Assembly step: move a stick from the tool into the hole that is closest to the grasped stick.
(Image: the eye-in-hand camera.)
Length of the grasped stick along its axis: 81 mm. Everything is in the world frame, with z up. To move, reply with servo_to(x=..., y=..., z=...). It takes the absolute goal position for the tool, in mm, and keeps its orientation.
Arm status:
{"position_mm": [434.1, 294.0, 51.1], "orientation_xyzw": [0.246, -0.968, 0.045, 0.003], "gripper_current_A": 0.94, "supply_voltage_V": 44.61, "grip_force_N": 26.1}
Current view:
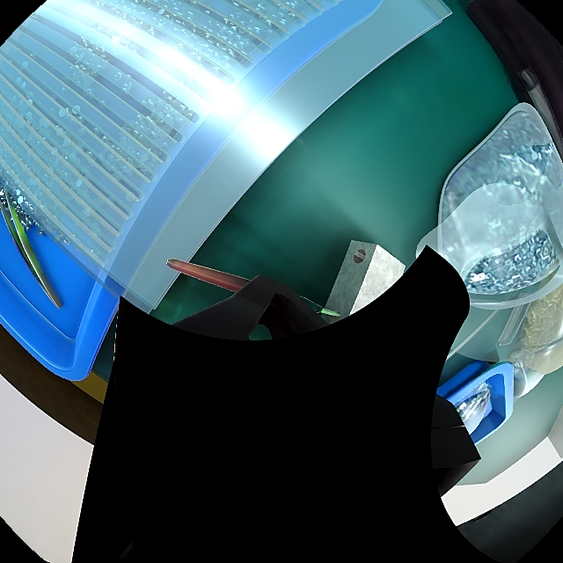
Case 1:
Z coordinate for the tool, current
51.1
